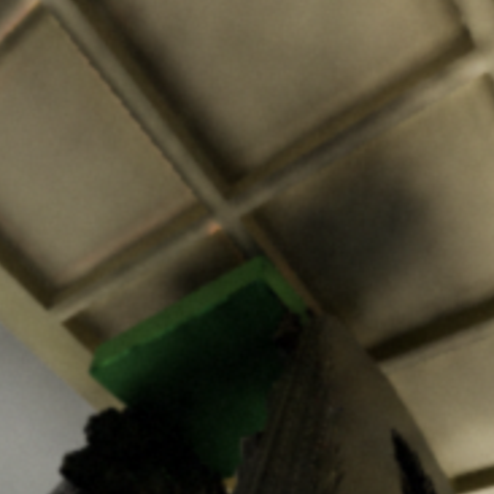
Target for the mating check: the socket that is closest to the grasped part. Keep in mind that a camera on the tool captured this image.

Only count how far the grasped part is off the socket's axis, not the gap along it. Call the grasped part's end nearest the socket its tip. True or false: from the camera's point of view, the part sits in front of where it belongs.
True
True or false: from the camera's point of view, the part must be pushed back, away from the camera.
True
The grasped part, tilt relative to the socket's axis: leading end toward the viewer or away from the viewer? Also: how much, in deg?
toward, 1 deg
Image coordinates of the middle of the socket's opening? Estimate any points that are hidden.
[197, 350]
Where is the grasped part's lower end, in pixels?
[236, 370]
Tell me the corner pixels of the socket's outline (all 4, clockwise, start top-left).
[57, 322], [221, 227], [342, 378], [180, 440]
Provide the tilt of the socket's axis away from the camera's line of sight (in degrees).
43 deg
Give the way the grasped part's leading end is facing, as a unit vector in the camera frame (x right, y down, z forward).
[0.16, -0.66, 0.73]
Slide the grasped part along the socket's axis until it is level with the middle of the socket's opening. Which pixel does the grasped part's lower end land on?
[239, 344]
